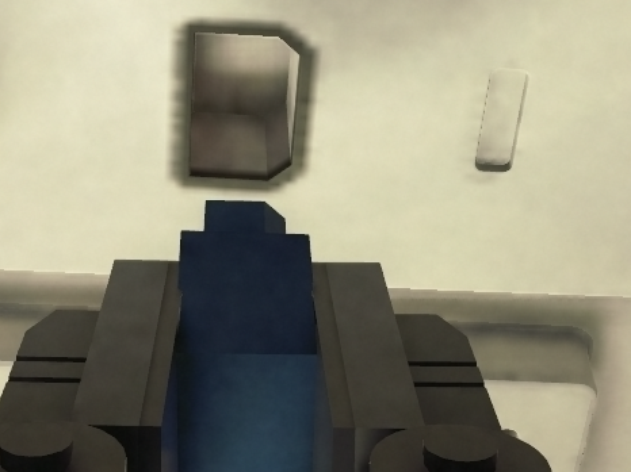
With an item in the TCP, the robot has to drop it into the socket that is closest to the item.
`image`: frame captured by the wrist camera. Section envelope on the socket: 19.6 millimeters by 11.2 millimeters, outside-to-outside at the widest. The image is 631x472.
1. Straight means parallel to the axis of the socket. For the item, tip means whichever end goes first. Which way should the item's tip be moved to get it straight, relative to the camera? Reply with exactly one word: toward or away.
toward

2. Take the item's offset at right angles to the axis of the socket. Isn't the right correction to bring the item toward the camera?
Yes

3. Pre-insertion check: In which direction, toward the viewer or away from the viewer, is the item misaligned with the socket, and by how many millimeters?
Away from the viewer, 4 mm

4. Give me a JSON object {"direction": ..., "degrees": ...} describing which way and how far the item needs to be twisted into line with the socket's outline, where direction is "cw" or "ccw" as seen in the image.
{"direction": "cw", "degrees": 3}
